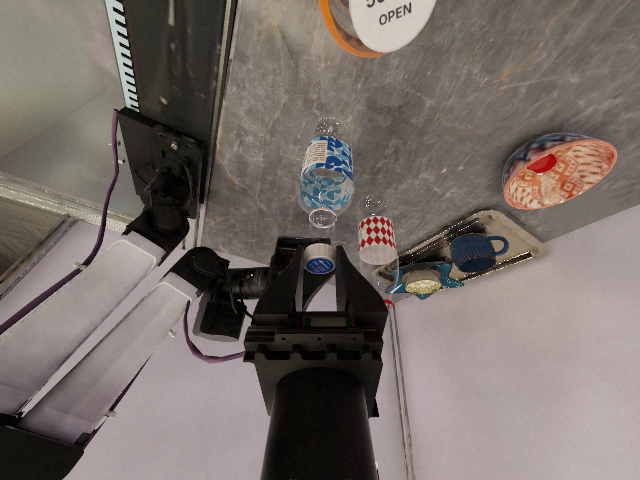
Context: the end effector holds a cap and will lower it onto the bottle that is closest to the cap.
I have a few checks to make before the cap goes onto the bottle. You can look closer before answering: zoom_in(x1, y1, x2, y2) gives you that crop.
zoom_in(260, 200, 360, 300)
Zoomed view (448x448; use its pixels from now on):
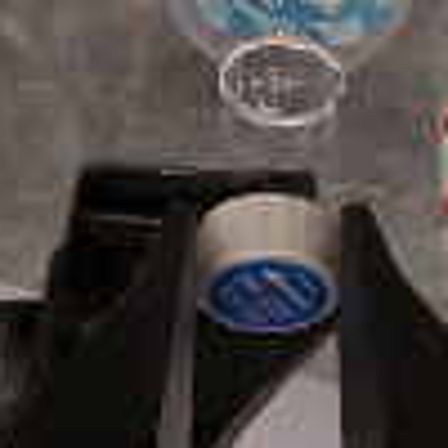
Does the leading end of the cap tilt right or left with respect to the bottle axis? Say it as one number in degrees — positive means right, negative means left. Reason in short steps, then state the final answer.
Leading end at (268, 238)
10 mm back along its center line: (268, 277)
If it were straight, that would be at (265, 278)
The difference has a component of 3.2 px right
At about 4.85 px/mm, that's 3.2 / 4.85 = 0.7 mm
Its back end leans asin(0.7 / 10) = 4° that way, so its leading end points left
Final answer: -4
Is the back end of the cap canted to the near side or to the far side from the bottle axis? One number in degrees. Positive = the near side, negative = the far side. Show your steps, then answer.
If it were straight, the cap would be seen about 57° from end-on
It's seen about 53° from end-on
Its back end leans 57 - 53 = 4° to the near side, so its leading end points to the far side
Final answer: 4
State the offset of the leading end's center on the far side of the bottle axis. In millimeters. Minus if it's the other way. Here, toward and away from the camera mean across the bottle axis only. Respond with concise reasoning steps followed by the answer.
Leading end at (268, 238), bottle at (277, 135)
Gap along the axis ≈ 28.3 mm
Pushed straight on, it lands at (277, 135)
Its miss has a component of 0.3 px to the near side
Scale that way ≈ 2.75 px/mm
Offset = 0.3 / 2.75 = 0.1 mm
Final answer: -0.1
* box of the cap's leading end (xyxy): [197, 193, 339, 278]
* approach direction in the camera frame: [0.07, -0.80, 0.60]
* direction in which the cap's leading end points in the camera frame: [0.00, -0.76, 0.64]
